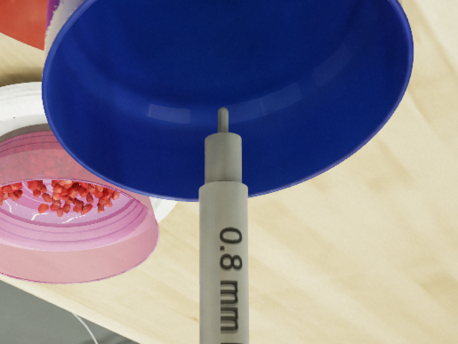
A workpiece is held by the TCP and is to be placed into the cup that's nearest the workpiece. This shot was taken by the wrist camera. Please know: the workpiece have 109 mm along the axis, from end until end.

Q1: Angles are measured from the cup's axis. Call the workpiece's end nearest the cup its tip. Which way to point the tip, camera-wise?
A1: Away from the camera.

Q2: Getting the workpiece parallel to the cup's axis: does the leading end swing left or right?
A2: Left

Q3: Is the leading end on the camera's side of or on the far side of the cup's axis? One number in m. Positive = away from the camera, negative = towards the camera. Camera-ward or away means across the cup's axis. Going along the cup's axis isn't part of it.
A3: 0.0003

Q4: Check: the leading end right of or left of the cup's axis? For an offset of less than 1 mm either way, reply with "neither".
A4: neither
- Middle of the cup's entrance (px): [223, 98]
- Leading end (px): [222, 107]
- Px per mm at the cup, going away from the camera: 2.8
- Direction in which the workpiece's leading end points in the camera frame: [0.01, -0.99, 0.13]
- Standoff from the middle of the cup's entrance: 0.0023 m
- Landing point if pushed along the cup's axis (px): [222, 99]
